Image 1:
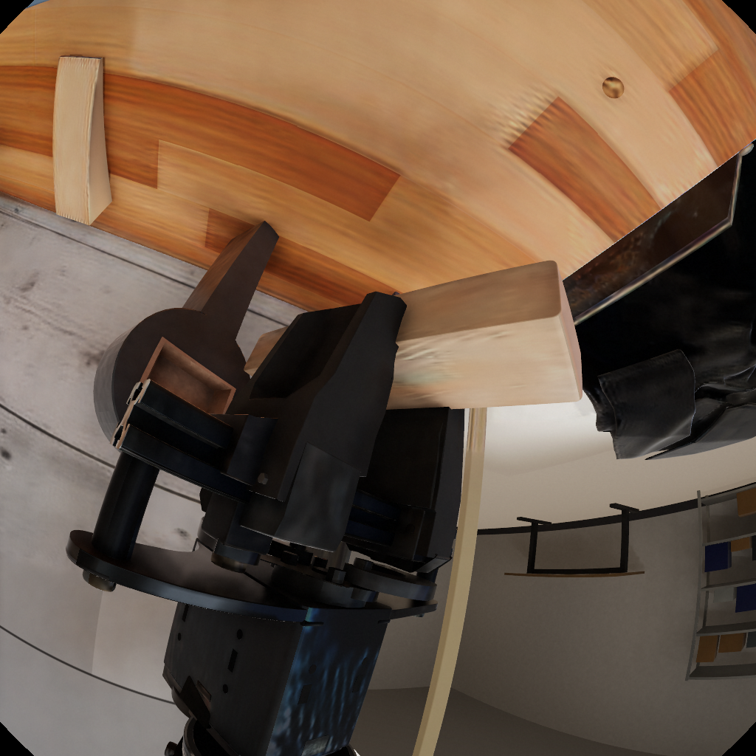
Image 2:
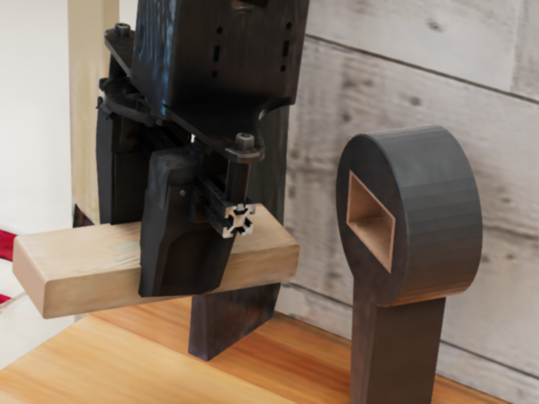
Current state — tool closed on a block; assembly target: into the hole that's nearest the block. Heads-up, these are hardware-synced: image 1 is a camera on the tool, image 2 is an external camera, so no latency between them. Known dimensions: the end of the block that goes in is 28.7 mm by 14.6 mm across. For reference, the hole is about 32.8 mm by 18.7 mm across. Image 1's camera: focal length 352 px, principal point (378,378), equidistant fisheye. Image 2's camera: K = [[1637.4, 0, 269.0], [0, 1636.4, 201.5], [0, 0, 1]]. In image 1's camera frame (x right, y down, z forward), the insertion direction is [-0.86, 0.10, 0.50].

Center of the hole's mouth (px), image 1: (189,390)
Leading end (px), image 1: (281,375)
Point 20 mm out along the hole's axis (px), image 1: (220,385)
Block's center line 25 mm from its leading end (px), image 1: (333,367)
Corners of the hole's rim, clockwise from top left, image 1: (164,342), (232,389), (215,434), (141,390)
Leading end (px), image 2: (279,240)
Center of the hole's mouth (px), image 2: (369,220)
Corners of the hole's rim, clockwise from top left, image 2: (352,174), (392,218), (388,268), (348,222)
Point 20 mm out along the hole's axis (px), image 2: (314,229)
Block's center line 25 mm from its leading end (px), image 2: (213,250)
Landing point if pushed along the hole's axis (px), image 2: (345,230)
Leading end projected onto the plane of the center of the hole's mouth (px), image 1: (238,382)

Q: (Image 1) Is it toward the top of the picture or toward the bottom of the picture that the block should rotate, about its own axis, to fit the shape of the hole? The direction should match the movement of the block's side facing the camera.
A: Down

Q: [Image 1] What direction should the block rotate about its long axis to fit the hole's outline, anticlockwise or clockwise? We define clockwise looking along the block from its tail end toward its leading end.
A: Anticlockwise

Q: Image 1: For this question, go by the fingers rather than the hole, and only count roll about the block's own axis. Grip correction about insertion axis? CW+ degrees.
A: -2°

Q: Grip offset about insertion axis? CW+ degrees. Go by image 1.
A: +2°

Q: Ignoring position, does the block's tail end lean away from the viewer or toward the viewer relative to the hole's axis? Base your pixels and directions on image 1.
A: Toward

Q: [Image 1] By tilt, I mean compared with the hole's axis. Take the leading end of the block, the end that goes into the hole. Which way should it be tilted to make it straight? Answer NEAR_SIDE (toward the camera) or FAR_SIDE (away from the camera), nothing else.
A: NEAR_SIDE

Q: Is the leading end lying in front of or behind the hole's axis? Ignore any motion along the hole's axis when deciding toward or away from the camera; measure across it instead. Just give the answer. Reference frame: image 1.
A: Behind

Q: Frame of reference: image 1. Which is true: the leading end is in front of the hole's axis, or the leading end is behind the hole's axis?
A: Behind

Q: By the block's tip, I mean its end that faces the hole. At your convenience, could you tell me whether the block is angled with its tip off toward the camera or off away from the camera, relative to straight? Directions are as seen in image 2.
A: Away

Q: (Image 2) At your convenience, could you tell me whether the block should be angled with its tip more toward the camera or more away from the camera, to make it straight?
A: Toward
